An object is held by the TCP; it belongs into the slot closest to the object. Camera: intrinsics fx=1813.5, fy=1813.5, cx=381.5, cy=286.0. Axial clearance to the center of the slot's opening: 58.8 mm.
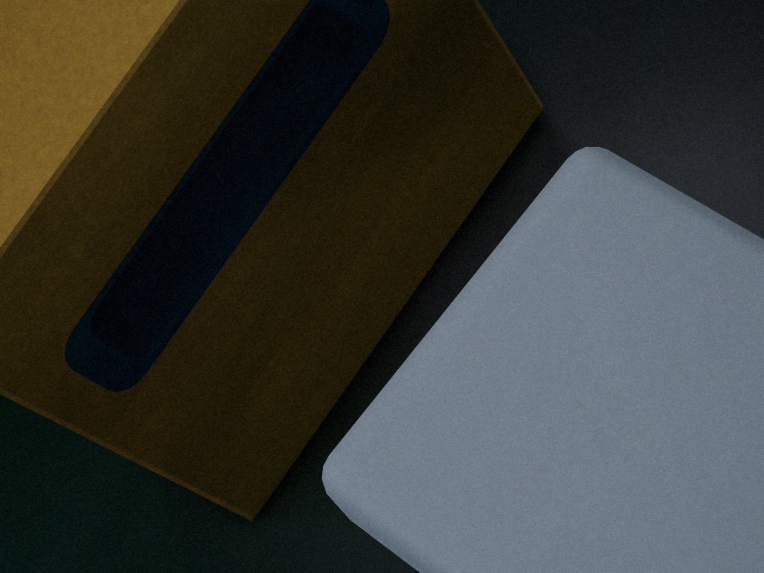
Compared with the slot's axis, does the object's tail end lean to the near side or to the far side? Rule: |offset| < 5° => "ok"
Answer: ok
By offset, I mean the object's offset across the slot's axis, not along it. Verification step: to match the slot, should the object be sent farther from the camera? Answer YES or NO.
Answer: YES
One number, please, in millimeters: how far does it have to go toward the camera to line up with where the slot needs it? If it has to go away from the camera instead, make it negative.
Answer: -15.3 mm
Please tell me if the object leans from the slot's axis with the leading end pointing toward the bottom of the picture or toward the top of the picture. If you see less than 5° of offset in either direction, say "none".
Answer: none
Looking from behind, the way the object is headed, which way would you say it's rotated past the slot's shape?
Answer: Clockwise.
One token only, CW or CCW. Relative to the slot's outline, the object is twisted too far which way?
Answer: CW
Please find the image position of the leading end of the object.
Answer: [458, 319]
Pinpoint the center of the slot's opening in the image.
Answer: [233, 180]
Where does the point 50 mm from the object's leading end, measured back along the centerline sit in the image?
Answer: [719, 492]
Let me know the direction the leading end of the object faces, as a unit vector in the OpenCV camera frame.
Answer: [-0.74, -0.49, 0.46]
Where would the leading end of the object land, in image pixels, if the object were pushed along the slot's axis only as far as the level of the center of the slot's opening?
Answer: [196, 150]
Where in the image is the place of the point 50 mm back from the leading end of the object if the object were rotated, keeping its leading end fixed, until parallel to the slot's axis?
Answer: [722, 490]
